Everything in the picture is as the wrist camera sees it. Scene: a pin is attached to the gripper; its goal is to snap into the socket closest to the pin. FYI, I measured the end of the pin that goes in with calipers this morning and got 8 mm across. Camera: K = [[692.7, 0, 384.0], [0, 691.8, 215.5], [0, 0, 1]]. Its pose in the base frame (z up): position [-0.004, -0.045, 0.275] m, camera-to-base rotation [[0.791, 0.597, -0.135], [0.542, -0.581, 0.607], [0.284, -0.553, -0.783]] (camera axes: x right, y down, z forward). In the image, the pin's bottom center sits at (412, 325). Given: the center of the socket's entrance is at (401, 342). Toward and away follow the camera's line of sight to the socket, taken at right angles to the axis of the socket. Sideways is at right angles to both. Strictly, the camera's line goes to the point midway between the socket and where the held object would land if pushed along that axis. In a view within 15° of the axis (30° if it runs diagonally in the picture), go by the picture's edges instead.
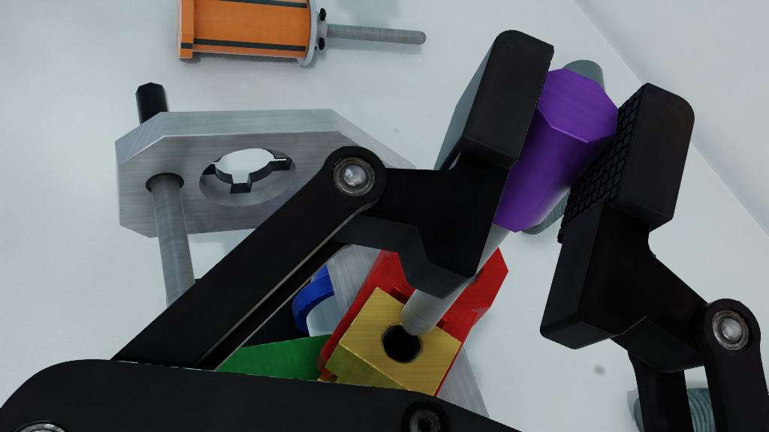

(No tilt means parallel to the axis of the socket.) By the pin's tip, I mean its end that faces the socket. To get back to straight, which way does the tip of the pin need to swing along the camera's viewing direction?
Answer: Toward the camera

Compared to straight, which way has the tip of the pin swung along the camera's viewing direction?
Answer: Away from the camera

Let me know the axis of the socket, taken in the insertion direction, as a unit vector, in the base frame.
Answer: [0.00, 0.00, -1.00]

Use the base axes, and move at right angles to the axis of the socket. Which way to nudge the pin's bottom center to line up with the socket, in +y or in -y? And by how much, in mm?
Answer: 3.2 mm -y

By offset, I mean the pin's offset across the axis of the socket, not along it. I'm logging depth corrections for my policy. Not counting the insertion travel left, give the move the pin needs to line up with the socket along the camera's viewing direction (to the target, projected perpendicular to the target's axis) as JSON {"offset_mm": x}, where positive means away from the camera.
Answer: {"offset_mm": -3.2}

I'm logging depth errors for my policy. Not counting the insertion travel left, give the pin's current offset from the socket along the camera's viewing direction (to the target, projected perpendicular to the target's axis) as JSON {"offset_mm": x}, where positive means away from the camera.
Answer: {"offset_mm": 3.2}

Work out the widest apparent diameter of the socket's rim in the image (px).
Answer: 39

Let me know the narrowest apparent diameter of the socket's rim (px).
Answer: 33

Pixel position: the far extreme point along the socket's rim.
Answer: (411, 329)

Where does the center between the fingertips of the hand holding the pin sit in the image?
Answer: (570, 103)

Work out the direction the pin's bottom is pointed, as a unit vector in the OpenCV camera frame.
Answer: [-0.27, 0.53, 0.80]

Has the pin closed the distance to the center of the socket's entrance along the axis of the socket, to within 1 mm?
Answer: no

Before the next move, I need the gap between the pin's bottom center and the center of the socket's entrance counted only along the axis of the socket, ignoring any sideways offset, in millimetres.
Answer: 3.7

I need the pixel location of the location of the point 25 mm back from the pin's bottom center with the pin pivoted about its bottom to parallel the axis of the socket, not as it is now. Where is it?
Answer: (452, 271)
